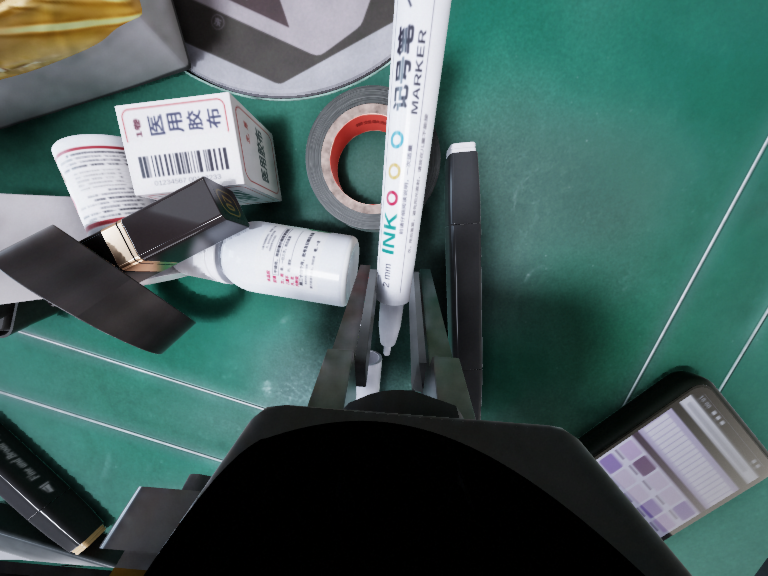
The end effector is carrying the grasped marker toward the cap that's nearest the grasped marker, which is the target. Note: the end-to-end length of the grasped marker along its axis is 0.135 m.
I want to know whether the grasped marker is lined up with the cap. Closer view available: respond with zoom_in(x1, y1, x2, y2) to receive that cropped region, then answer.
zoom_in(310, 290, 450, 430)
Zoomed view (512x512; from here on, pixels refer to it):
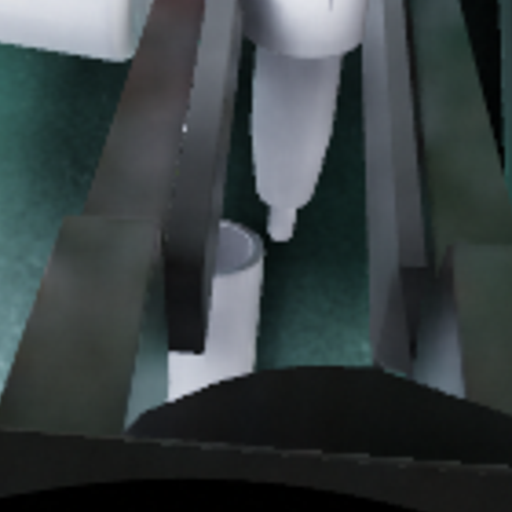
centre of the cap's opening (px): (214, 245)
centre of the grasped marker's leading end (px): (279, 238)
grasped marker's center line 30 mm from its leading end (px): (299, 44)
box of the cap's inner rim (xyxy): [176, 224, 252, 268]
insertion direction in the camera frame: [-0.07, 0.95, 0.30]
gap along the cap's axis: 8.4 mm
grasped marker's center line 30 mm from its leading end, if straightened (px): (297, 27)
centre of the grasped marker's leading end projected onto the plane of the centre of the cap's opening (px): (275, 292)
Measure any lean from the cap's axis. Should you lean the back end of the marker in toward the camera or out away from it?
away
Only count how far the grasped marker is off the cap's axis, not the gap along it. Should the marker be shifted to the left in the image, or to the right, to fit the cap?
It should be shifted to the left.
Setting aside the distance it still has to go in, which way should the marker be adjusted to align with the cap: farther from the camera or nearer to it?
Farther
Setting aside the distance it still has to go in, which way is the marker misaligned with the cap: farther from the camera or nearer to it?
Nearer
